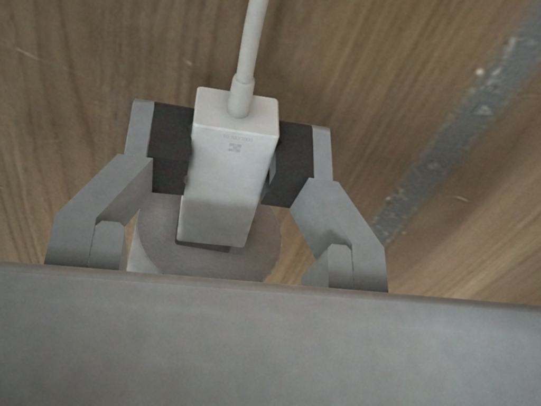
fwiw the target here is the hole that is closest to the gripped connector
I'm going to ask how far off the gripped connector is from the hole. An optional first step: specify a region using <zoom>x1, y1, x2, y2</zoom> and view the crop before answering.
<zoom>100, 40, 380, 320</zoom>
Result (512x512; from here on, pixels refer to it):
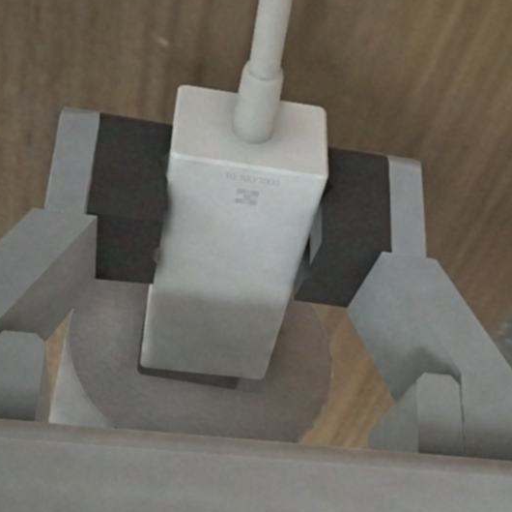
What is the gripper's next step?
Swing the gripped connector's tail end 6° right and 2° away from the camera, pivoting on its leading end. Shift the gripped connector 0.6 mm away from the camera. Then slide it straight in.
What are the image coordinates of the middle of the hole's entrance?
(206, 343)
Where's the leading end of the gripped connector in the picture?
(205, 337)
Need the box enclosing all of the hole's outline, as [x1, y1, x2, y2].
[136, 292, 268, 395]
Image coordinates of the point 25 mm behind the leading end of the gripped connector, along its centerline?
(224, 244)
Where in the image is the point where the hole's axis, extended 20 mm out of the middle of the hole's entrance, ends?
(233, 273)
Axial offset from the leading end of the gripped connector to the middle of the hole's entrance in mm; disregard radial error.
2.4 mm
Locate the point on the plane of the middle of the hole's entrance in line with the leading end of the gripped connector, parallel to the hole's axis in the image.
(202, 344)
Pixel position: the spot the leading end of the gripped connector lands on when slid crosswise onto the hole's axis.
(209, 335)
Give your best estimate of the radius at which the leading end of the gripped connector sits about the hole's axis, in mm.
0.8
